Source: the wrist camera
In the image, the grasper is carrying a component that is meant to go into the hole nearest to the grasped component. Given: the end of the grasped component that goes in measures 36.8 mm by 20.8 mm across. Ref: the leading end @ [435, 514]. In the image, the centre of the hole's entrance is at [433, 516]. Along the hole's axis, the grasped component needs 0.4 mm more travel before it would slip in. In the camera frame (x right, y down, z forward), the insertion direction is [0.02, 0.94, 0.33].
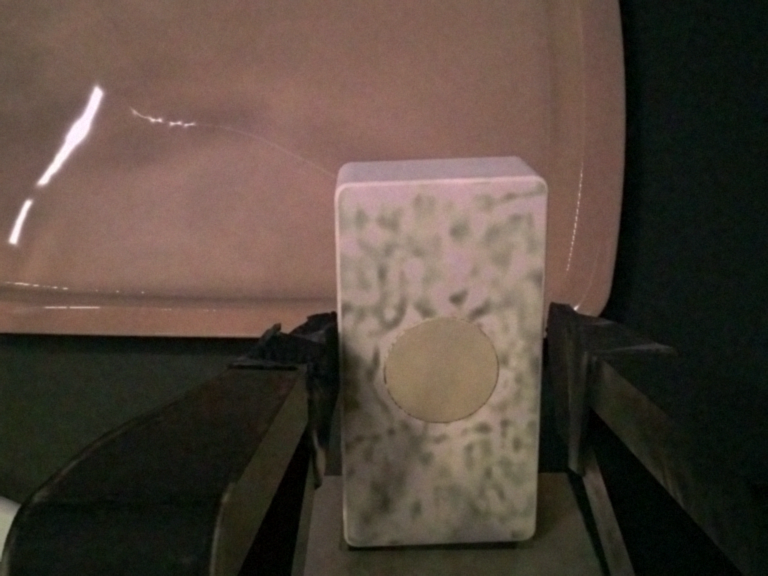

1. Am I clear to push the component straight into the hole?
Yes. It's lined up and straight, so push it straight in.
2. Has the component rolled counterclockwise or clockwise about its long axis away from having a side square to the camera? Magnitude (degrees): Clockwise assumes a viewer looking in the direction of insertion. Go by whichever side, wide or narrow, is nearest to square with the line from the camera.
4 degrees counterclockwise
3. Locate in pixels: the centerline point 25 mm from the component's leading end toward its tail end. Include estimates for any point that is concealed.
[434, 402]
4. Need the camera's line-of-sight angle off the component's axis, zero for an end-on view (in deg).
56
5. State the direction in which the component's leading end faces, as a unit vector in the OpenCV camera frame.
[0.03, 0.95, 0.31]
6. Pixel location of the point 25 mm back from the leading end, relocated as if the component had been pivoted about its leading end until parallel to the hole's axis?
[435, 403]
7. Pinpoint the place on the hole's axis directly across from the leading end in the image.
[433, 515]
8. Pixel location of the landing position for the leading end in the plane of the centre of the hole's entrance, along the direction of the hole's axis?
[435, 515]
